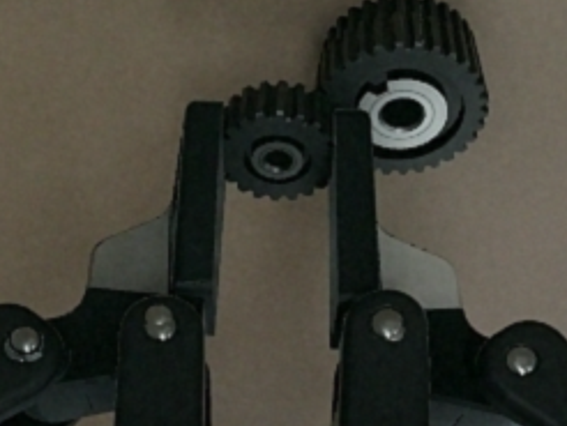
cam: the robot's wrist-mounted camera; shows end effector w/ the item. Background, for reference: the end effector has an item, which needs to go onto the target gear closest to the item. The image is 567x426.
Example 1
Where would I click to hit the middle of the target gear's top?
[401, 115]
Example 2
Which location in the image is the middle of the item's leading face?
[280, 125]
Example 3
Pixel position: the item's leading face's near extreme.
[278, 78]
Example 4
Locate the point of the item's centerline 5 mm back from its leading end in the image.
[278, 143]
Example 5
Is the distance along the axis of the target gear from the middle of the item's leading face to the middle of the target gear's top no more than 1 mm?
Yes
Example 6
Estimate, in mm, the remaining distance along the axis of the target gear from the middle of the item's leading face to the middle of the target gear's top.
0 mm
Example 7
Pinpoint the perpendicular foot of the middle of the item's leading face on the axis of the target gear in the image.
[401, 117]
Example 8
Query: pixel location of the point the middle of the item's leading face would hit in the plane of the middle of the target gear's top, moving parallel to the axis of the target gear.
[280, 124]
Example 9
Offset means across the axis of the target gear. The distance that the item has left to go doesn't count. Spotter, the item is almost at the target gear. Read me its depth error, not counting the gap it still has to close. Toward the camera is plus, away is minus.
-2 mm
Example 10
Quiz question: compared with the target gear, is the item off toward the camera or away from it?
Away from it
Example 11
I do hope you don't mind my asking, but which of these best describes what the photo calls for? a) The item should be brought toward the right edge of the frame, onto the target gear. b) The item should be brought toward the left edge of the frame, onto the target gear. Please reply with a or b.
a
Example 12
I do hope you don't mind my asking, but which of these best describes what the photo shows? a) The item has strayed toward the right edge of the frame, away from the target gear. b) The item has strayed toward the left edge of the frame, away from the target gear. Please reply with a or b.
b
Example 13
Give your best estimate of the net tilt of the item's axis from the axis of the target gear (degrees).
2°
